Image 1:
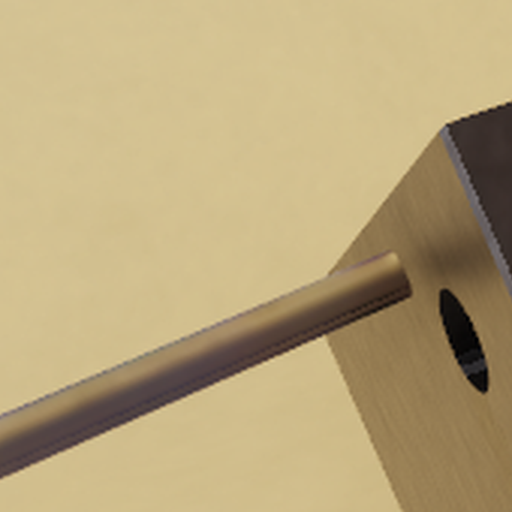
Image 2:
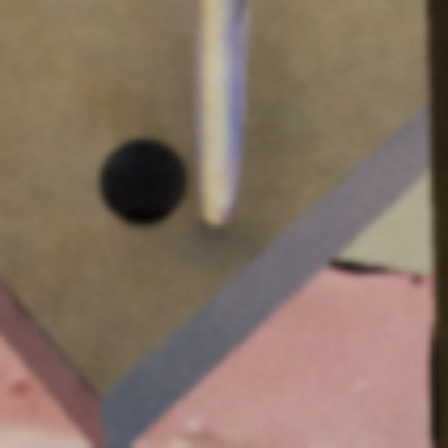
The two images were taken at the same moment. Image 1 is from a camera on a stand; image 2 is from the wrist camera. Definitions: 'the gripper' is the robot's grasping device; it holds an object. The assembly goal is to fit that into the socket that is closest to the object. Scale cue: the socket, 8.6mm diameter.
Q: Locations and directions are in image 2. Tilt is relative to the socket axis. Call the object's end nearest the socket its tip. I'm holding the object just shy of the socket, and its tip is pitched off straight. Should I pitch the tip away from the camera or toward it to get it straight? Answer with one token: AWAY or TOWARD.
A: AWAY
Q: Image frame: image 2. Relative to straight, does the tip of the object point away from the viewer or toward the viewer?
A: toward
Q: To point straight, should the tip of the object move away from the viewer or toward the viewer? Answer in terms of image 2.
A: away
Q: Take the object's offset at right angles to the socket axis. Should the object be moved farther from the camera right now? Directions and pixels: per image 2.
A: Yes
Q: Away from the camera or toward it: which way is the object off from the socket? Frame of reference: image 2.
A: toward
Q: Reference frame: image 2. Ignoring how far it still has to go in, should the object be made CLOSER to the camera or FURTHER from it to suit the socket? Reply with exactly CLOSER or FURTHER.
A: FURTHER
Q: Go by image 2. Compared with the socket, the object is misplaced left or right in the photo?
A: Right
